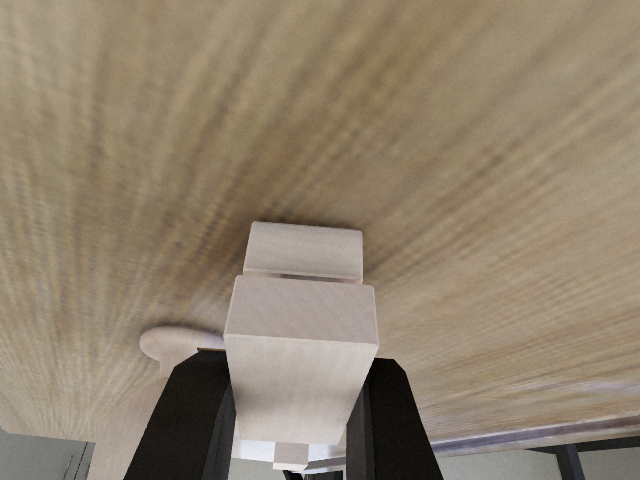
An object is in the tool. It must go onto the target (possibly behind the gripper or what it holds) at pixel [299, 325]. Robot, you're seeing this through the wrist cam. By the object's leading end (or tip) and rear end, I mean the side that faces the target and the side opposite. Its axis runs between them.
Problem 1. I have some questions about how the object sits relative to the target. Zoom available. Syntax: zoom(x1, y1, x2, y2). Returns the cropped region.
zoom(130, 140, 470, 480)
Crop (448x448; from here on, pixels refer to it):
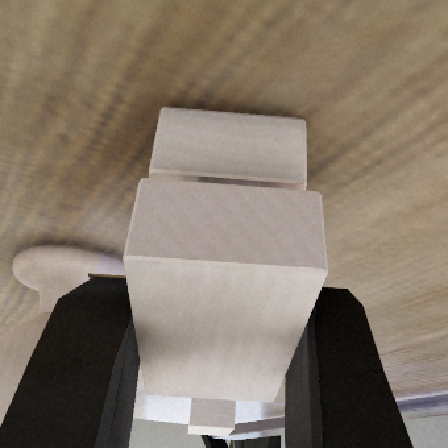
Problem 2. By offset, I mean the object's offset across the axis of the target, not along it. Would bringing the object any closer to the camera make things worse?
Yes
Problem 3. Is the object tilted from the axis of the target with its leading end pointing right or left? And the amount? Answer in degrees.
Left, 1°
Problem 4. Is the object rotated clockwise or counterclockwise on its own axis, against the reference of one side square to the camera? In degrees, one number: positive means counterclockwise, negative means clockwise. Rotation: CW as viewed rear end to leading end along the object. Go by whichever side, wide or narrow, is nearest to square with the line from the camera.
-1
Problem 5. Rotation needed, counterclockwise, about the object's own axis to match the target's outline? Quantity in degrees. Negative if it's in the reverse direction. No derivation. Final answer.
+1
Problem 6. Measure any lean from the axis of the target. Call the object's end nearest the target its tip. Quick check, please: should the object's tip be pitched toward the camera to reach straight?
Yes
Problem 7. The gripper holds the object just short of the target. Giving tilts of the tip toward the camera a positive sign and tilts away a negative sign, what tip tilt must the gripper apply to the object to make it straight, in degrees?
+9°
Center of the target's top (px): (223, 243)
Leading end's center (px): (221, 274)
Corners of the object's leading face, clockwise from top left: (139, 175), (321, 189), (274, 338), (154, 330)
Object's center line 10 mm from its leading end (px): (218, 323)
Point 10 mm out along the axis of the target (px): (219, 287)
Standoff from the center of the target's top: 10.5 mm
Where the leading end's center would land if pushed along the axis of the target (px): (225, 226)
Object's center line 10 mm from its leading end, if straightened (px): (217, 325)
